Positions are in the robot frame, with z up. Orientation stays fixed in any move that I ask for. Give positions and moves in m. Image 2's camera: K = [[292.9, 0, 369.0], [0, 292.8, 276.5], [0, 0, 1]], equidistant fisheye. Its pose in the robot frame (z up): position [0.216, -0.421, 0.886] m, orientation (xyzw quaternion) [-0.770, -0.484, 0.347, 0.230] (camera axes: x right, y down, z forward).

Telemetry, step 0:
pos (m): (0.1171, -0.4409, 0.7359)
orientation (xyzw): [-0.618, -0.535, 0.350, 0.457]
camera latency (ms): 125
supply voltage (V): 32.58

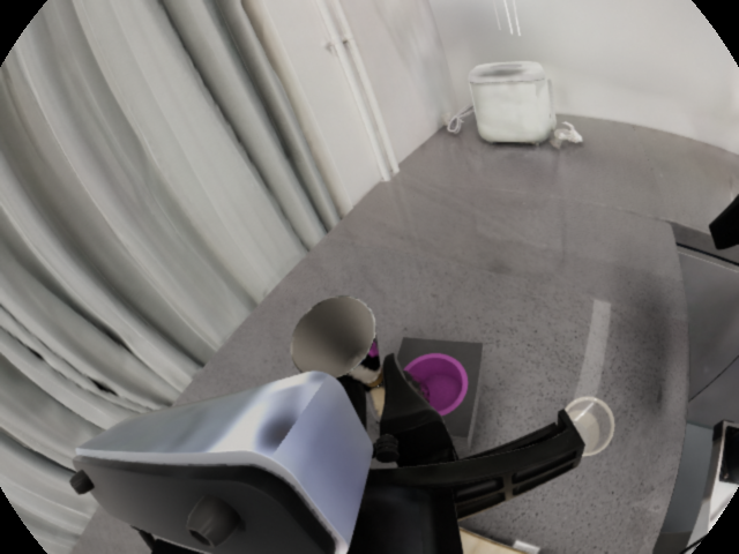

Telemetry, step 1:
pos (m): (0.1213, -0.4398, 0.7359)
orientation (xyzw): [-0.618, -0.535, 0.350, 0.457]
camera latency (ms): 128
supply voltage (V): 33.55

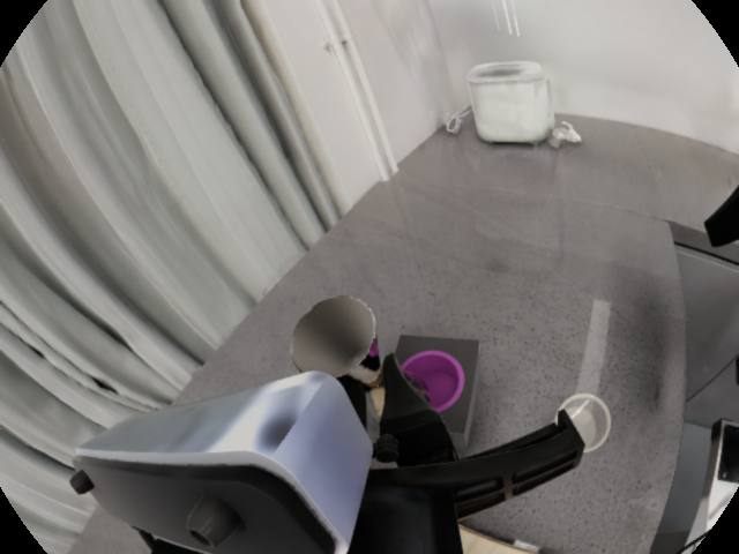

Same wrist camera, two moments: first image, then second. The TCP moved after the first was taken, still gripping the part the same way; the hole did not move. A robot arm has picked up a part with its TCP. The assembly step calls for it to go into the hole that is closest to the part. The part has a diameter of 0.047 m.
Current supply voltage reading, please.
33.55 V
